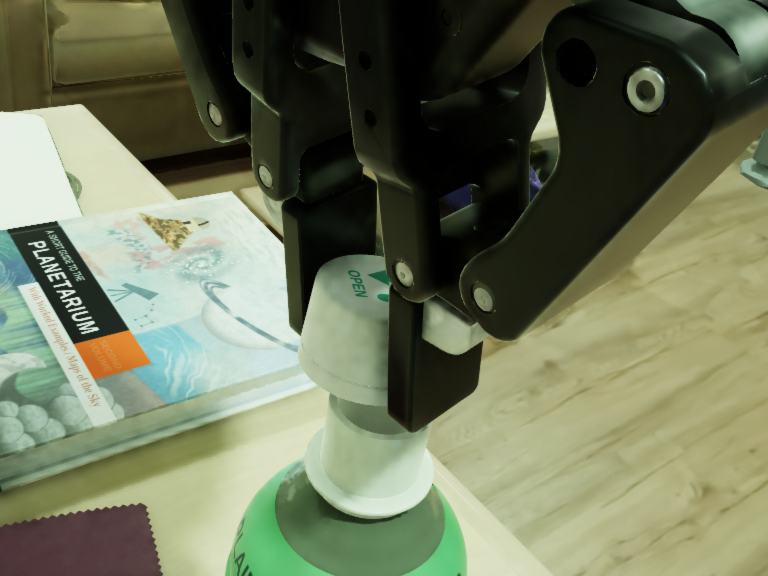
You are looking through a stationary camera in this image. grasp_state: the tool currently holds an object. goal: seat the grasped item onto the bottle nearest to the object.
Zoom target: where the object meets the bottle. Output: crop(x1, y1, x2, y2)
crop(210, 260, 460, 510)
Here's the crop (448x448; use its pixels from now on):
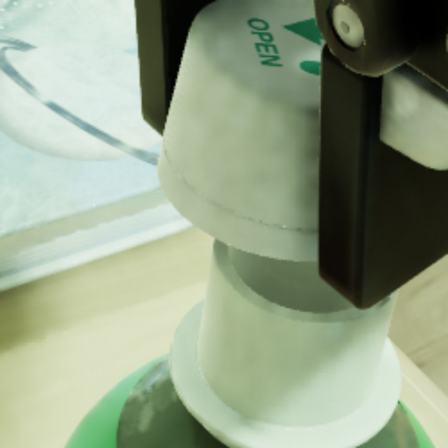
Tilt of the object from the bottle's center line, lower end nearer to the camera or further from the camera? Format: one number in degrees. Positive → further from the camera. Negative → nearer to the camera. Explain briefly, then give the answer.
If it were straight, the object would be seen about 51° from end-on
It's seen about 57° from end-on
Its tail end leans 57 - 51 = 6° further from the camera, so its lower end points nearer to the camera
So: -6
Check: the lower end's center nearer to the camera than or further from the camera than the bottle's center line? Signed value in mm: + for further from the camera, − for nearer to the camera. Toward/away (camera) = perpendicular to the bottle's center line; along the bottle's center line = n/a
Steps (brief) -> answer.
Lower end at [276, 186], bottle at [308, 254]
Gap along the axis ≈ 11.2 mm
Pushed straight on, it lands at [264, 252]
Its miss has a component of 5.9 px nearer to the camera
Scale that way ≈ 5.07 px/mm
Offset = 5.9 / 5.07 = 1.2 mm
So: -1.2
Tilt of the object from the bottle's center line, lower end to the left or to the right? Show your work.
Lower end at [276, 186]
20 mm back along its center line: [310, 51]
If it were straight, that would be at [300, 57]
The difference has a component of 9.1 px to the right
At about 8.32 px/mm, that's 9.1 / 8.32 = 1.1 mm
Its tail end leans asin(1.1 / 20) = 3° that way, so its lower end points to the left
So: Left
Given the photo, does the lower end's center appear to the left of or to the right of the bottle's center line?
Left
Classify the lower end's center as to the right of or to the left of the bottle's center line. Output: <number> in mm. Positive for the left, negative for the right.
5.7
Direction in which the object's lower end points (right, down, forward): [-0.22, 0.86, 0.47]
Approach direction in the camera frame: [-0.15, 0.82, 0.55]
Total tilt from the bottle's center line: 6°
